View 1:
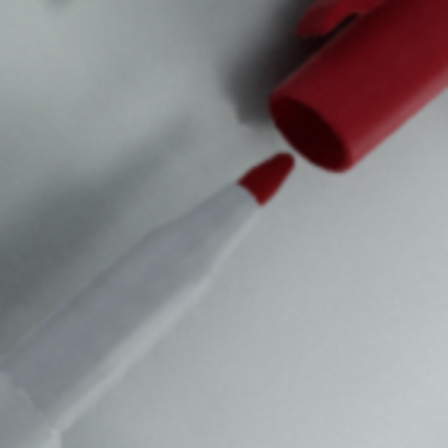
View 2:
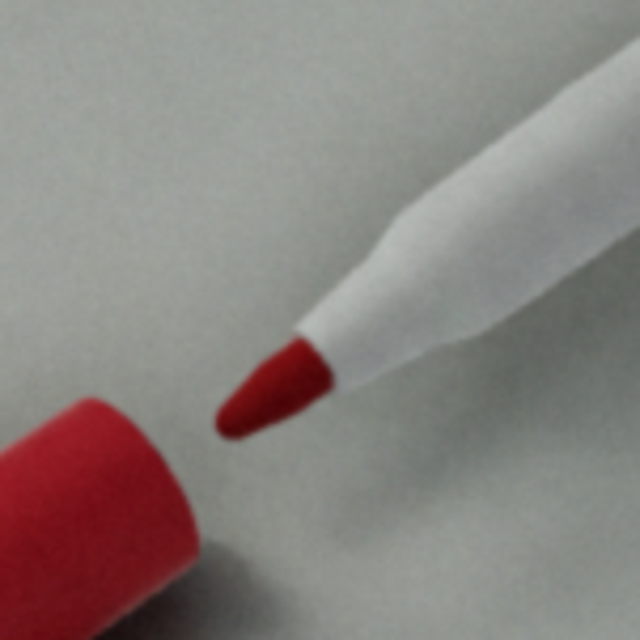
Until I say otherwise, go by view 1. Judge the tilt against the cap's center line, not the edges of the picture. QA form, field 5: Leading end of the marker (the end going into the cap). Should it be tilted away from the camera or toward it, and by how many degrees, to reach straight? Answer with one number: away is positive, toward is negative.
-2°
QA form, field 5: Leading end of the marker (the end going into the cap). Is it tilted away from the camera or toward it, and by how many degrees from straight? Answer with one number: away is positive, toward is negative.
2°
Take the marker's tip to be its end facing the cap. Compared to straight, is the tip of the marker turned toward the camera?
No
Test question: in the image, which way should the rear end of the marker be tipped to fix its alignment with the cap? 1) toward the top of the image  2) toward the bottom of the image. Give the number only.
1
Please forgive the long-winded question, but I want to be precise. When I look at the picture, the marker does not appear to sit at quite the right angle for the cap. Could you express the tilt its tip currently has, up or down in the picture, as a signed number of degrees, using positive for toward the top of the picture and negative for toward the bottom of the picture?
+2°
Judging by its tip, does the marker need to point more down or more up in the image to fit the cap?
down
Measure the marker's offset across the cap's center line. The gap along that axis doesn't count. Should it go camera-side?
No.
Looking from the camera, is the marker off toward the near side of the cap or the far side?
Near side
